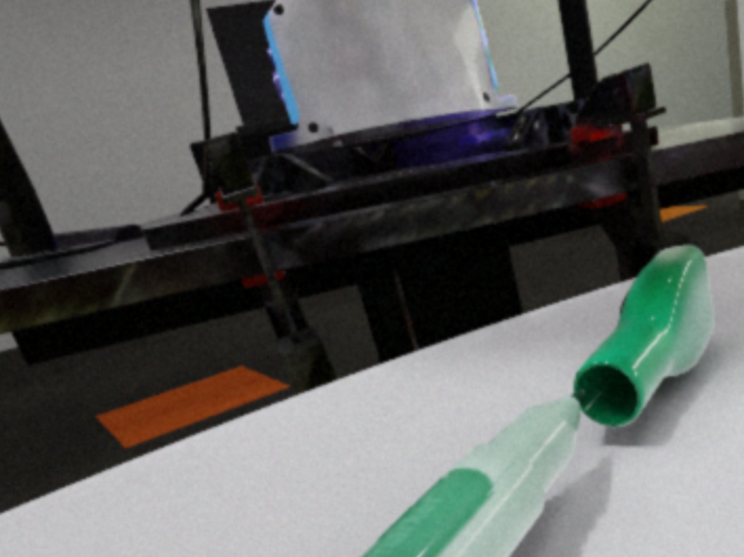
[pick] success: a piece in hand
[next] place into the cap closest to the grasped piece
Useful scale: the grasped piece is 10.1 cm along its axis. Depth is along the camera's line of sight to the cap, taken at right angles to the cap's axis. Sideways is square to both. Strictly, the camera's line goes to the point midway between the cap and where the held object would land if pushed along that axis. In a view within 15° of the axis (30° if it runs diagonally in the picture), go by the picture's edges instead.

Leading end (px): (584, 390)

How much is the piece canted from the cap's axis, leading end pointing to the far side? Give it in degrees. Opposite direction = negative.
+1

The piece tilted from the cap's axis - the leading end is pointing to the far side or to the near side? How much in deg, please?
Far side, 1 deg

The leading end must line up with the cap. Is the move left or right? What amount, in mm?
Right, 2.8 mm

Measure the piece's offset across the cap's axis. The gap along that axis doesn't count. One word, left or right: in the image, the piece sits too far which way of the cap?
left
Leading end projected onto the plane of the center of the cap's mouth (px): (590, 383)
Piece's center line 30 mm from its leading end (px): (478, 511)
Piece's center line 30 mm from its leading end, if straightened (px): (478, 517)
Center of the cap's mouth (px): (606, 394)
